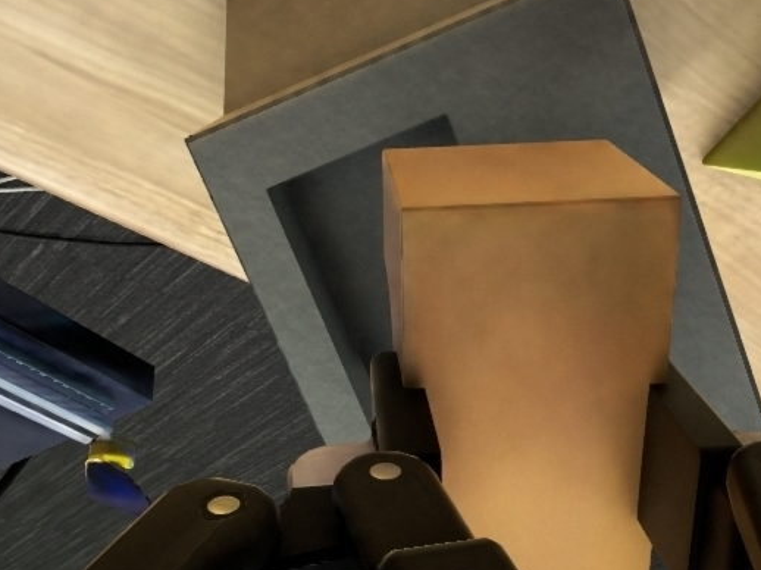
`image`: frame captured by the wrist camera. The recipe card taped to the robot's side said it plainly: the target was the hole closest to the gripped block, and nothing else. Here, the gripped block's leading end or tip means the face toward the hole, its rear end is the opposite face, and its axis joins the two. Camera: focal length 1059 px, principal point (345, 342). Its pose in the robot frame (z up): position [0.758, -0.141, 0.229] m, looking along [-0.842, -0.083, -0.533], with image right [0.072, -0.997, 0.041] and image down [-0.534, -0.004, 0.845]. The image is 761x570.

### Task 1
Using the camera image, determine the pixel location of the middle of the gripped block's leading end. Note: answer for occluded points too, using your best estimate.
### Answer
(489, 352)
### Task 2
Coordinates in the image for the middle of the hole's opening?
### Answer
(425, 324)
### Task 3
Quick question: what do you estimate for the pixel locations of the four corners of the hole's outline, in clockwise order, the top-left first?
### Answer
(263, 188), (446, 112), (577, 451), (406, 511)
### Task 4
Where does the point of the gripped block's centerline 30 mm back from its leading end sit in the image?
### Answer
(520, 429)
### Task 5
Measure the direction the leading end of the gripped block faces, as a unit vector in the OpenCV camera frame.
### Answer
[-0.04, -0.38, 0.92]
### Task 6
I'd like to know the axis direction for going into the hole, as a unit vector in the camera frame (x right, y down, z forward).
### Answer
[0.07, -0.31, 0.95]
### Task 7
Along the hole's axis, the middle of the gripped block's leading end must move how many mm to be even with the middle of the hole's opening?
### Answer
31.8 mm
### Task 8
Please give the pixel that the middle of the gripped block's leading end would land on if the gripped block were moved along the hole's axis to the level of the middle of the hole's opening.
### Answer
(479, 303)
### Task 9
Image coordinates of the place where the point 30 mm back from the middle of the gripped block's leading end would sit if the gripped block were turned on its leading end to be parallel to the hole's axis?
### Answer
(500, 414)
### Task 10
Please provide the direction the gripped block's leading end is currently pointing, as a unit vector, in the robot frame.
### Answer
[-0.58, -0.04, -0.82]
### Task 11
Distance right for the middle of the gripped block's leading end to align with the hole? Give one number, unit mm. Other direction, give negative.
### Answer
-11.6
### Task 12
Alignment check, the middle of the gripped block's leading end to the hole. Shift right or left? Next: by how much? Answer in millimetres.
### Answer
left, 11.6 mm
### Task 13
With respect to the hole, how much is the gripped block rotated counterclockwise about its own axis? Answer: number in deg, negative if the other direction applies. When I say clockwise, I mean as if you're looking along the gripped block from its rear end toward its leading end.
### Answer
-21
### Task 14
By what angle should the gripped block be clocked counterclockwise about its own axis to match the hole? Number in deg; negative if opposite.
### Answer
21
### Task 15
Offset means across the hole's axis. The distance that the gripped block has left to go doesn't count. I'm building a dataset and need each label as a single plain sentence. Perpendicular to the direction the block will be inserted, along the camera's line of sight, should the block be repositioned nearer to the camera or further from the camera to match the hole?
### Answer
It should be repositioned further from the camera.
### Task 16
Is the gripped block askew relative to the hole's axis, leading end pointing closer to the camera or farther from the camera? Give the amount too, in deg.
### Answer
closer, 5 deg
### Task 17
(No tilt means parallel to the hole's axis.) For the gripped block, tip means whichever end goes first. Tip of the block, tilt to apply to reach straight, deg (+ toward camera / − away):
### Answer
-5°
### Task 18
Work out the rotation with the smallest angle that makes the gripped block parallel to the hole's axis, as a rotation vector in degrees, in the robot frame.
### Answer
[-5, 4, 3]
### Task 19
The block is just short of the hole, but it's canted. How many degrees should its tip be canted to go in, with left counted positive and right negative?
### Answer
-5°
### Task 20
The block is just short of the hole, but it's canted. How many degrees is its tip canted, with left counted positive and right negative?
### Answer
+5°
